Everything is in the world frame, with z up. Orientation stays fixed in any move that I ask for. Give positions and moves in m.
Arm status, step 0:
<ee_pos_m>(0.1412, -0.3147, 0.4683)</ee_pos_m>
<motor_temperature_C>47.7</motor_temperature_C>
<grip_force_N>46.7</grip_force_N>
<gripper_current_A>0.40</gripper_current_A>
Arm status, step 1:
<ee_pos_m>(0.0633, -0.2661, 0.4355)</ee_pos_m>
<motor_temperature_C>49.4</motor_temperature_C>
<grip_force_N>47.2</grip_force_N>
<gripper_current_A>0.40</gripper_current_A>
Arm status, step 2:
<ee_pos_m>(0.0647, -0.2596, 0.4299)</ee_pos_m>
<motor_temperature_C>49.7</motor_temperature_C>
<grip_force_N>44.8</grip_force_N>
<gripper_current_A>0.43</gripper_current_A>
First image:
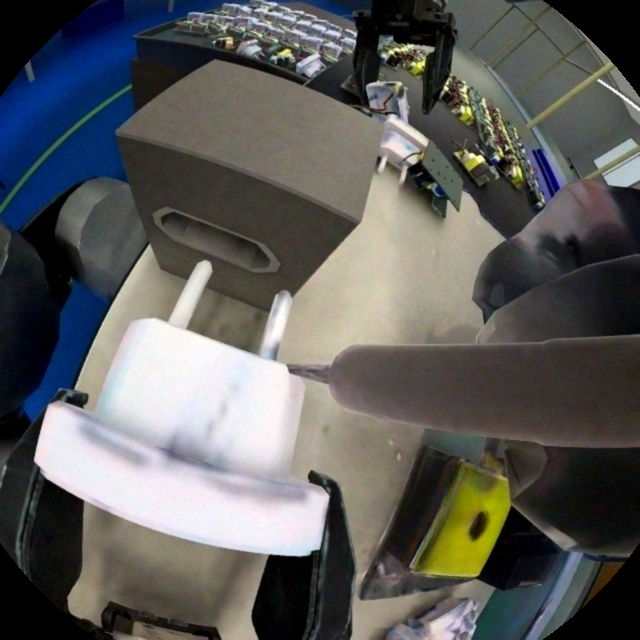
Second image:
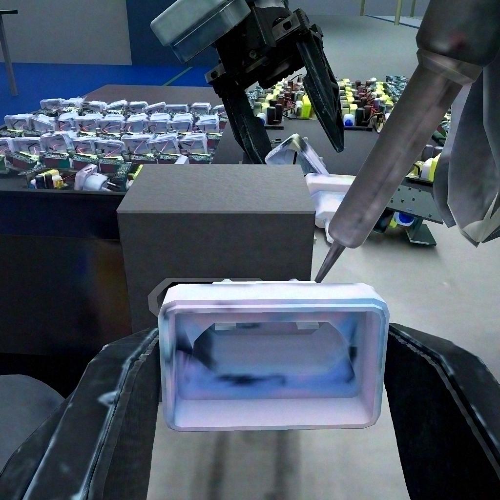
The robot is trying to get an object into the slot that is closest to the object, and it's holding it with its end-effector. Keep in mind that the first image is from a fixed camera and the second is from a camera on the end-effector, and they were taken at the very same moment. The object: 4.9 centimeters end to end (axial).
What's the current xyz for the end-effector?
(0.0647, -0.2596, 0.4299)
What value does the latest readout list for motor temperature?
49.7 C
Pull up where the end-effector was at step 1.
(0.0633, -0.2661, 0.4355)
